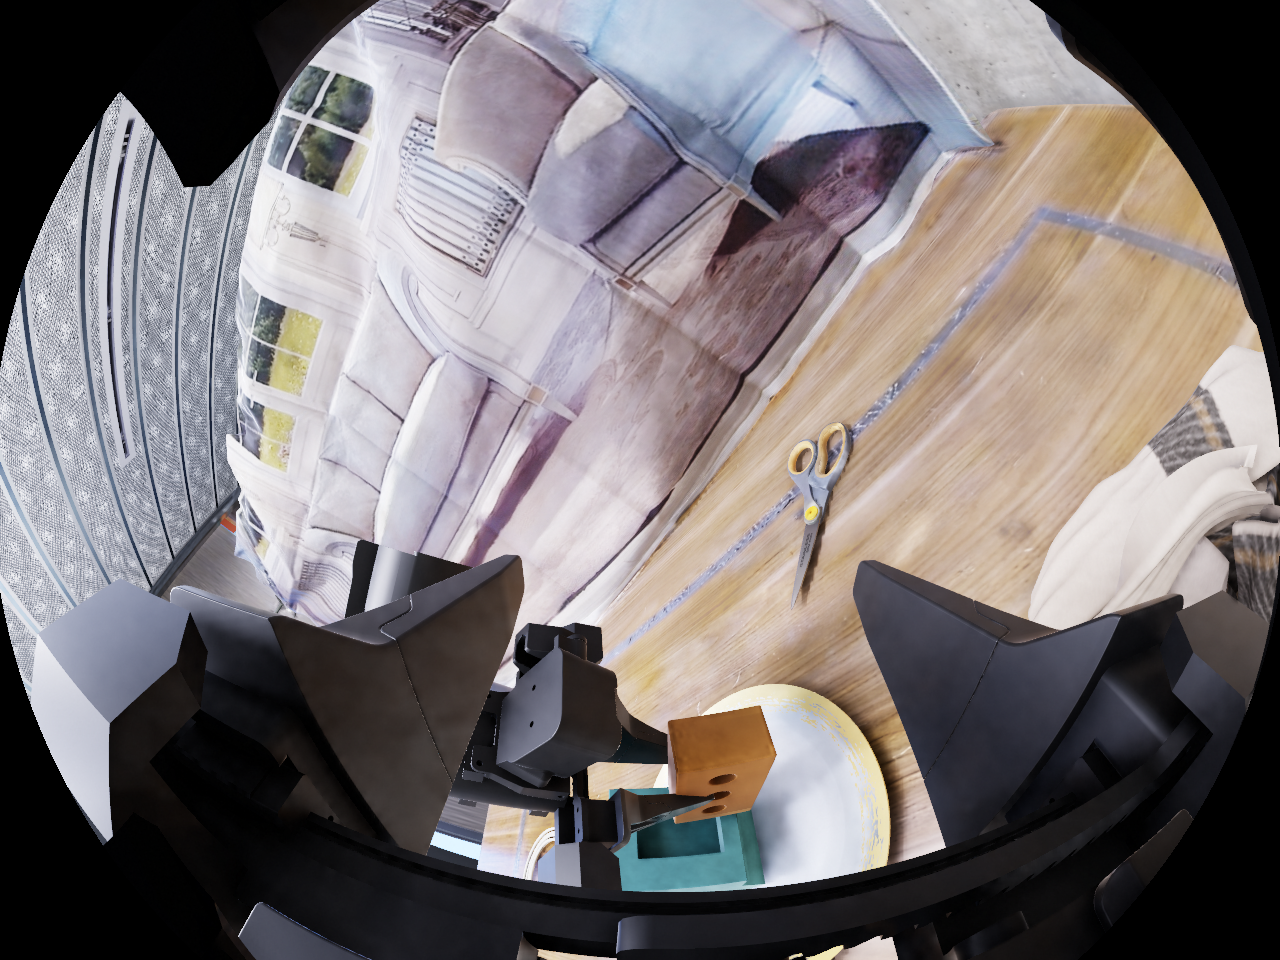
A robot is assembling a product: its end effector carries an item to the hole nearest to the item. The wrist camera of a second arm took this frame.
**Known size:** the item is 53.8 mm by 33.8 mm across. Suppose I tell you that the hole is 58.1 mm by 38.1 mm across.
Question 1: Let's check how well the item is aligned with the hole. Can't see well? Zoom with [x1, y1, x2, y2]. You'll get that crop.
[610, 670, 850, 910]
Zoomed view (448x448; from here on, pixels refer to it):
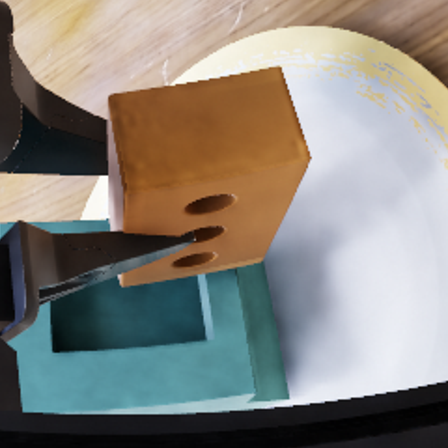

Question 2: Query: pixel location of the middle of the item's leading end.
(184, 237)

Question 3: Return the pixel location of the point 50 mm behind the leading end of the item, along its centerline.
(194, 190)

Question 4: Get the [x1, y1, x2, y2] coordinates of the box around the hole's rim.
[47, 250, 214, 352]

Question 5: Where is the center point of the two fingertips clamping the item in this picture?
(178, 195)

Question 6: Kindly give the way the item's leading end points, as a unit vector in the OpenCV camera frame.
[0.05, 0.87, 0.50]

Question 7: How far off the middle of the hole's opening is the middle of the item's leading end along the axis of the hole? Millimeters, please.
Can't tell exactly from this far: roughly 0 to 33 mm. A closer look would settle it.

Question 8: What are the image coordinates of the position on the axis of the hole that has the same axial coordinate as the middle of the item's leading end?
(130, 299)

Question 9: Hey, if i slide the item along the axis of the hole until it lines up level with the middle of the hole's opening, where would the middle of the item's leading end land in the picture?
(183, 241)

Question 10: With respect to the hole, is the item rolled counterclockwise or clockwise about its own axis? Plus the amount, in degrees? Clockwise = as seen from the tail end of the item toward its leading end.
counterclockwise, 4 deg

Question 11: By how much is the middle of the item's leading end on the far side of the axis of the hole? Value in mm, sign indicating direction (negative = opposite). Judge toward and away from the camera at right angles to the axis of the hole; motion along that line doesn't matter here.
+30.5

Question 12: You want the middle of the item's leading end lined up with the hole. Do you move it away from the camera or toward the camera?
toward

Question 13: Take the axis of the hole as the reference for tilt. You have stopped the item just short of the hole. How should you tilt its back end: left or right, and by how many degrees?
Right, 2°

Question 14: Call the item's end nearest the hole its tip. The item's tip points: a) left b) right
b

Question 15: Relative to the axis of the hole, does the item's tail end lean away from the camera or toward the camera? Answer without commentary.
toward

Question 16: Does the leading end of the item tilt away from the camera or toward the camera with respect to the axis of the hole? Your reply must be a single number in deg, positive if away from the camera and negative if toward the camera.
+2
